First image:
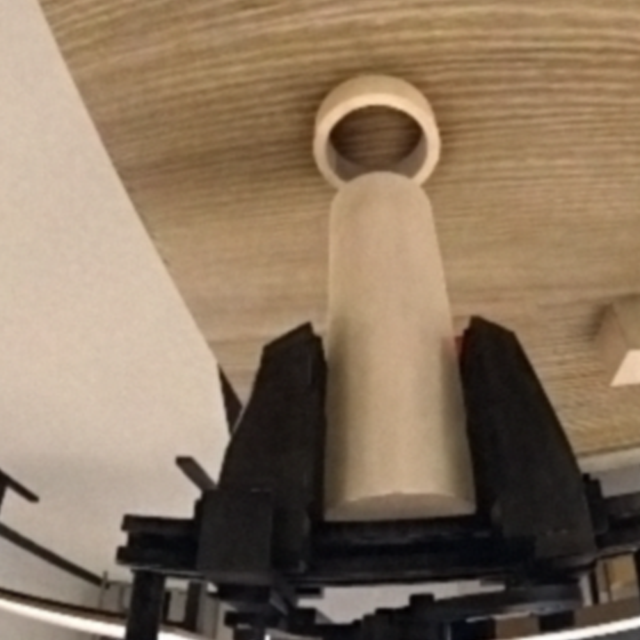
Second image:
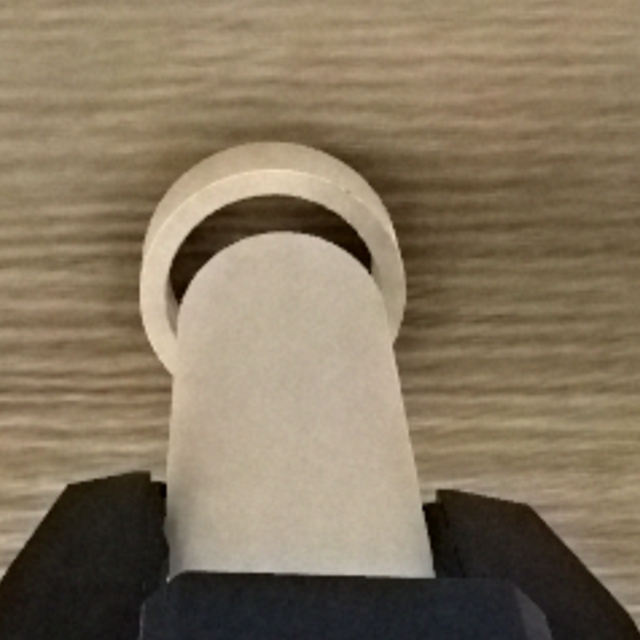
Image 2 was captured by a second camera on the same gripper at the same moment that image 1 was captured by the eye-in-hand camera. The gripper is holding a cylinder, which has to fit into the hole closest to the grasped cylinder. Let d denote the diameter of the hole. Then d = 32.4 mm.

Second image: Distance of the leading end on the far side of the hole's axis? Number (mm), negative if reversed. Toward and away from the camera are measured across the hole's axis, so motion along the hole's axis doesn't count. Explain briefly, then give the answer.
The second image: leading end at (282, 329), hole at (272, 296)
The first image: leading end at (380, 212), hole at (377, 150)
Let g be the gap along the axis, d the offset away from the second image's camera, and s the offset to the right in the second image
s ≈ 1.0 mm
In the second image it looks 4.6 mm out along the axis: 0.37 g + 0.93 d = 4.6
In the first image it looks 18.2 mm out along the axis: 0.53 g - 0.84 d + 0.09 s = 18.2
Solving: g = 25.8 mm, d = -5.3 mm
=> -5.3
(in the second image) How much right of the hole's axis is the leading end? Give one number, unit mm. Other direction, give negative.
1.0
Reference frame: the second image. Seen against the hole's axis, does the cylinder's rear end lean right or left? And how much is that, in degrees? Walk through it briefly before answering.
Leading end at (282, 329)
50 mm back along its center line: (292, 507)
If it were straight, that would be at (297, 501)
The difference has a component of 5.5 px left
At about 8.86 px/mm, that's 5.5 / 8.86 = 0.6 mm
Its rear end leans asin(0.6 / 50) = 1° that way, so its leading end points right
=> 1 deg left
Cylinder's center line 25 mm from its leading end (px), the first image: (385, 273)
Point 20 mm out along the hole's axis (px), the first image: (380, 186)
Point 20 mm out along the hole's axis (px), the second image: (276, 349)
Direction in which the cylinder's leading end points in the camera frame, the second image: [0.00, -0.40, 0.92]
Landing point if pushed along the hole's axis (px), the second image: (276, 263)
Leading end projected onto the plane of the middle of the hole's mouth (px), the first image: (376, 164)
